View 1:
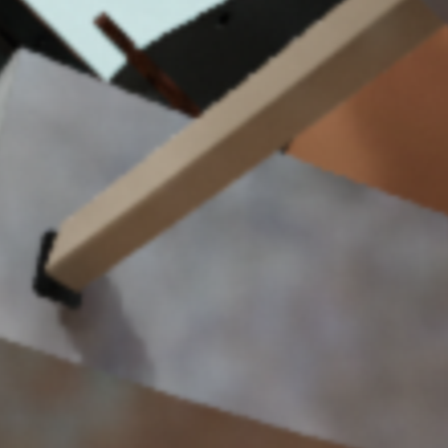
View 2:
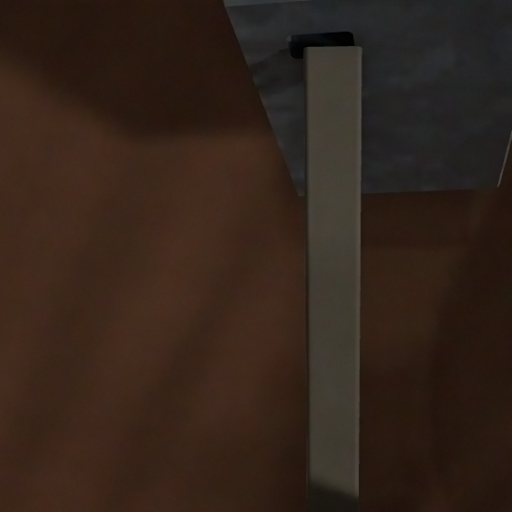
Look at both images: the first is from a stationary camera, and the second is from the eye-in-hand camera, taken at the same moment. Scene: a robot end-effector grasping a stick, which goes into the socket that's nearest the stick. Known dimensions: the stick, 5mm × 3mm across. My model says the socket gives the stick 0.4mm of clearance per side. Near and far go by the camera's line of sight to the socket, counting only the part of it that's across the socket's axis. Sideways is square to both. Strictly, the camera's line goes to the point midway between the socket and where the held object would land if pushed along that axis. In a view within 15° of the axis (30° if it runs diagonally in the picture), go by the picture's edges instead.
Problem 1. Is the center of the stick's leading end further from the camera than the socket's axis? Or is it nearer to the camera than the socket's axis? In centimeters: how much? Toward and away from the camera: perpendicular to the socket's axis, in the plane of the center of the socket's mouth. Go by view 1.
0.10 cm further
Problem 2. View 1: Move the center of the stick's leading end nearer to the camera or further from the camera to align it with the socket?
Nearer
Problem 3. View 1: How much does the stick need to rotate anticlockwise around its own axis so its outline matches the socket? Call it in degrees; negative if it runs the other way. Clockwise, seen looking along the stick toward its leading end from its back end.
8
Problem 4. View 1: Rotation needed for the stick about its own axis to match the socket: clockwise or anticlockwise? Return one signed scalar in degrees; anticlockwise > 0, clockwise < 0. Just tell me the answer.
8
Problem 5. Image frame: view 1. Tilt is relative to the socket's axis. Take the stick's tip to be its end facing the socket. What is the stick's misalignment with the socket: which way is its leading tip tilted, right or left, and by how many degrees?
Left, 7 degrees
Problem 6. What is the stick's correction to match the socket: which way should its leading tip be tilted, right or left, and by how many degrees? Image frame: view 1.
Right, 7 degrees
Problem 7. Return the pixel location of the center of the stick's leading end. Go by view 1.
(70, 256)
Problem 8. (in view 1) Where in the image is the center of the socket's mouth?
(61, 268)
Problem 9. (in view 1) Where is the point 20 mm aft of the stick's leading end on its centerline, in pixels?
(245, 127)
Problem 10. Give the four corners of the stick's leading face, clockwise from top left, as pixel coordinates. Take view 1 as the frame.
(63, 219), (96, 240), (78, 293), (43, 272)
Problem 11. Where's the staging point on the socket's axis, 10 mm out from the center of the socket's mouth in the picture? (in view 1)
(123, 202)
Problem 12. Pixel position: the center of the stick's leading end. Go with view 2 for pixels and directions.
(332, 53)
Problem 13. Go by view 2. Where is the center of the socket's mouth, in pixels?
(321, 45)
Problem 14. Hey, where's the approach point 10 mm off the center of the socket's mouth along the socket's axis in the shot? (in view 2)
(319, 166)
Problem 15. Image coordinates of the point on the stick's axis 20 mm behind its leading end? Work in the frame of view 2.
(332, 296)
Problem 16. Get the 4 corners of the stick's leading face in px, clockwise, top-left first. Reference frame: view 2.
(303, 46), (362, 46), (359, 59), (303, 60)
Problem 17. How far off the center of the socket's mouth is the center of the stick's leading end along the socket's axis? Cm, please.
0.05 cm
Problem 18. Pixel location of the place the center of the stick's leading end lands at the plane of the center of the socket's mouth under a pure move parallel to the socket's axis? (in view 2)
(332, 46)
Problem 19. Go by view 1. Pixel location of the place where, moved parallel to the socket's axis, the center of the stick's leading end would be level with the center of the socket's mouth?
(67, 259)
